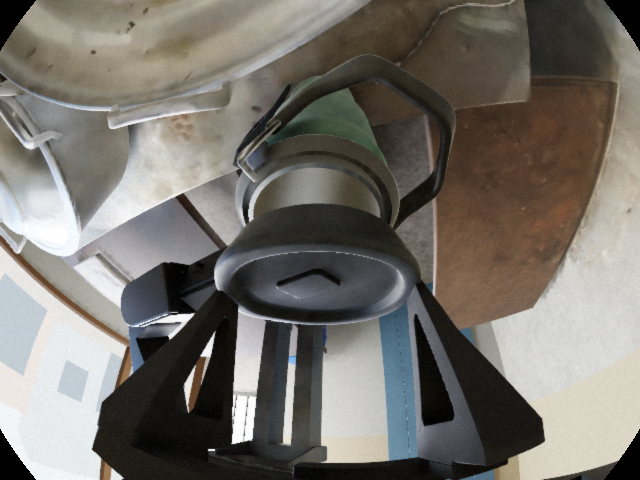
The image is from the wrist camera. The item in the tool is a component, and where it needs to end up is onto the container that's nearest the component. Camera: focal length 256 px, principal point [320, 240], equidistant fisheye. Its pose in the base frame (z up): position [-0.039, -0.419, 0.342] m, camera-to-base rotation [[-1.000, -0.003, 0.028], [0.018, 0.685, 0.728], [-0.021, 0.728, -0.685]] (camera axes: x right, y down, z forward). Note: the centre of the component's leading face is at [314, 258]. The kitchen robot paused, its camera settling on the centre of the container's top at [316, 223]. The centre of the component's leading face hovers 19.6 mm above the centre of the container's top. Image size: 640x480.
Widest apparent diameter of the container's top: 136 px
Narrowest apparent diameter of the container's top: 102 px
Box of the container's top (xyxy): [248, 163, 384, 265]
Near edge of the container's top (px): [319, 162]
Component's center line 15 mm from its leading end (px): [314, 288]
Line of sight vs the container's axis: 43°
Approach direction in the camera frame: [0.02, -0.73, 0.68]
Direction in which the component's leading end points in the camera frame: [0.01, -0.82, 0.57]
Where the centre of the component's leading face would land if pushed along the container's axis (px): [316, 228]
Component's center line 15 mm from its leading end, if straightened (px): [313, 286]
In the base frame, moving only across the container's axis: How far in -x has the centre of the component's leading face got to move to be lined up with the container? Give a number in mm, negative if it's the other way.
0.2
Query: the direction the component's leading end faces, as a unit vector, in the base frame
[0.01, -0.15, -0.99]
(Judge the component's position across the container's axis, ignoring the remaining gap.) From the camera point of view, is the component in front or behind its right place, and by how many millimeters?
Behind, 3.8 mm
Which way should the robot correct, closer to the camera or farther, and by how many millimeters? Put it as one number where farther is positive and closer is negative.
-3.8 mm
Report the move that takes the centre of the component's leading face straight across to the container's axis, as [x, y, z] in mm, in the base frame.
[-0.2, -3.8, 0.0]
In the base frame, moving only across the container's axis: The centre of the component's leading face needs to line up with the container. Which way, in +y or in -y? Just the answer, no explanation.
-y
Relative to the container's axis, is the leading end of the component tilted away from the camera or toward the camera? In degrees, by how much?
Toward, 9°
